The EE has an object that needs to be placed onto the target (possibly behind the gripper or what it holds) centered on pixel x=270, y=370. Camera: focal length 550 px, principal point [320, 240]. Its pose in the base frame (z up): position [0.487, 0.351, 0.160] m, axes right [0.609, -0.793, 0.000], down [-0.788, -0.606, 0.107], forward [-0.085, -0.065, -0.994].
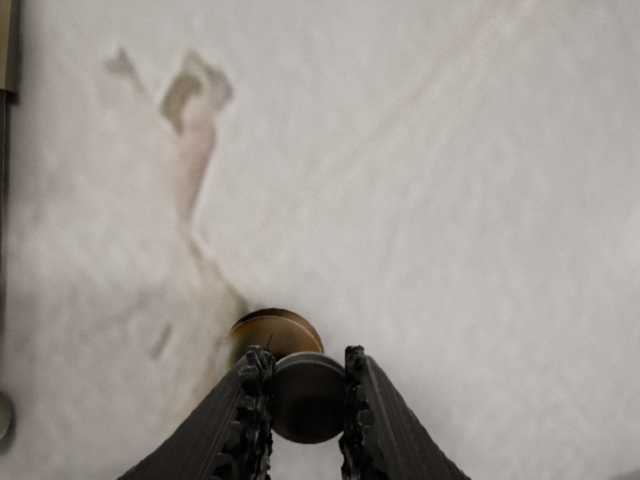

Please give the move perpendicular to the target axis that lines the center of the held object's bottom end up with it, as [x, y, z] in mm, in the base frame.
[-6.4, 5.9, 0.0]

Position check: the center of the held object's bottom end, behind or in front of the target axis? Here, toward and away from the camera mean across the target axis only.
In front

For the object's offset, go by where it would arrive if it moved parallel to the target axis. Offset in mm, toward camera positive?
2.8 mm

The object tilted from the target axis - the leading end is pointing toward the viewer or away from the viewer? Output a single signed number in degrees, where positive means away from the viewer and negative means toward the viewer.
-10

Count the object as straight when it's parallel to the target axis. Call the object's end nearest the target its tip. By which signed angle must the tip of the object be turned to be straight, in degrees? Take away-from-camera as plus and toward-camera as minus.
+10°

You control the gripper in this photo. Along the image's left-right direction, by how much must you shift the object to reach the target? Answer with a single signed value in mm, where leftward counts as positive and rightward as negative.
+8.2 mm

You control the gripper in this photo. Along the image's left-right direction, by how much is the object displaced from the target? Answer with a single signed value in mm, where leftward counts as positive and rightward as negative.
-8.2 mm

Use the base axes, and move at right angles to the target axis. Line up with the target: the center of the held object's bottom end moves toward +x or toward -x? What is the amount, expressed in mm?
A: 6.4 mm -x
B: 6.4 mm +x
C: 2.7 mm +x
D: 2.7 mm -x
A

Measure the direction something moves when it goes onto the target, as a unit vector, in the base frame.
[0.00, 0.00, -1.00]
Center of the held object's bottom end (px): [308, 391]
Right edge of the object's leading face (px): [353, 398]
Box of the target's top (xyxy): [215, 317, 324, 423]
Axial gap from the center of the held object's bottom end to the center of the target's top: 15.5 mm
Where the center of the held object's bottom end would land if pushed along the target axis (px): [309, 364]
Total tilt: 10°
